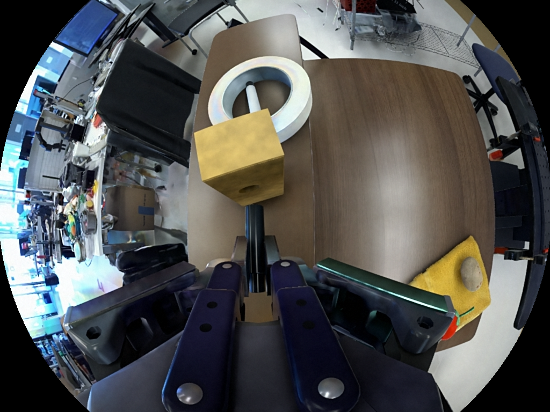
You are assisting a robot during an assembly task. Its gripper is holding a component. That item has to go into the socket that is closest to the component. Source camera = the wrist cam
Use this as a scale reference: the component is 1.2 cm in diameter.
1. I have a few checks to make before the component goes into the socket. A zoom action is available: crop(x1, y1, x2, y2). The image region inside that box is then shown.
crop(210, 170, 330, 290)
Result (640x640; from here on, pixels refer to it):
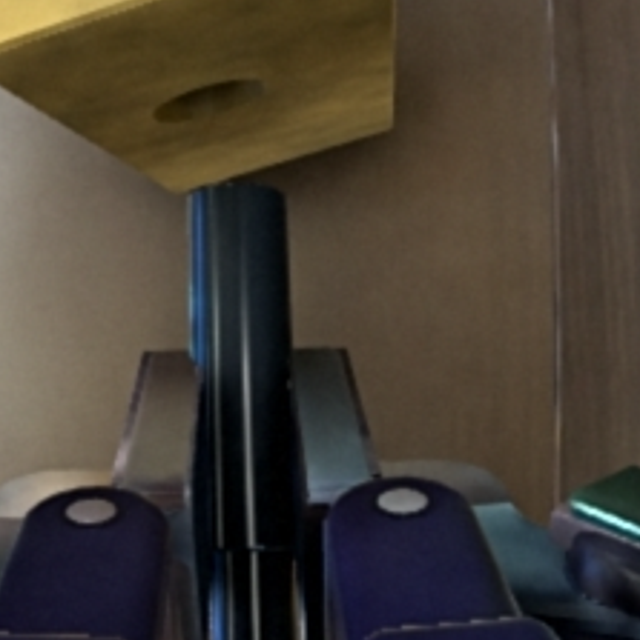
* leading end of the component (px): (237, 197)
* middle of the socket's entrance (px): (210, 101)
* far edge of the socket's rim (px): (213, 115)
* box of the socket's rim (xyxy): [152, 79, 267, 122]
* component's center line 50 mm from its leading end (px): (253, 617)
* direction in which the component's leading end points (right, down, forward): [-0.05, -0.95, 0.32]
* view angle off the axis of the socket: 75 deg
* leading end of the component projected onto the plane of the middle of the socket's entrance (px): (209, 96)

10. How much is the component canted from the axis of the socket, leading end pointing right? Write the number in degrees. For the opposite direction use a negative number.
+14

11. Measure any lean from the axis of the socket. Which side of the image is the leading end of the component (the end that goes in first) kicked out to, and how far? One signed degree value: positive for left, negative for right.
-14°

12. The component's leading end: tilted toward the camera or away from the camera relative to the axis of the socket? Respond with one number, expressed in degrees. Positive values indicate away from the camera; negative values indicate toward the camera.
+10

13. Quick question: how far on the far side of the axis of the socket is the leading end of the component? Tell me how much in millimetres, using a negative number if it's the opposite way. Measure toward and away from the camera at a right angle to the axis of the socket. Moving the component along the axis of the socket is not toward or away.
-2

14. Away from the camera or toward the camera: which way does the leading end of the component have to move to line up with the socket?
away
